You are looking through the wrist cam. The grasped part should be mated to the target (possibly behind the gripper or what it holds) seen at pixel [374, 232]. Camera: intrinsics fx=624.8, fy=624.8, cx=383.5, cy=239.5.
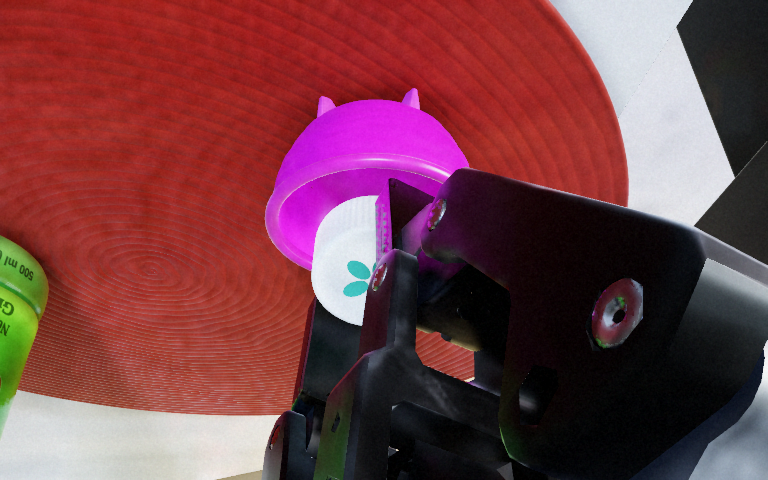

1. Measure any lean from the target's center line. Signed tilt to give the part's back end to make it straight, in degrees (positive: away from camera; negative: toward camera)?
+24°
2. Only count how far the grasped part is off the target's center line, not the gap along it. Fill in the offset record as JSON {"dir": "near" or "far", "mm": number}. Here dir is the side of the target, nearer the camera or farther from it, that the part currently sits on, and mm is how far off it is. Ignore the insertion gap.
{"dir": "near", "mm": 6.3}
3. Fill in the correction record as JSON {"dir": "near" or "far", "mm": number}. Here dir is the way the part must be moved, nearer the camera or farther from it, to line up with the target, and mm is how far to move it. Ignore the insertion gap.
{"dir": "far", "mm": 6.3}
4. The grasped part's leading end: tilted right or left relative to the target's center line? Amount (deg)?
1 degree left
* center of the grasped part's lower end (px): (373, 244)
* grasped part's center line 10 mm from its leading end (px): (373, 266)
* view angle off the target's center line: 56 degrees
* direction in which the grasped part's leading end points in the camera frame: [-0.02, -0.54, 0.84]
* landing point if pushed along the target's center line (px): (373, 219)
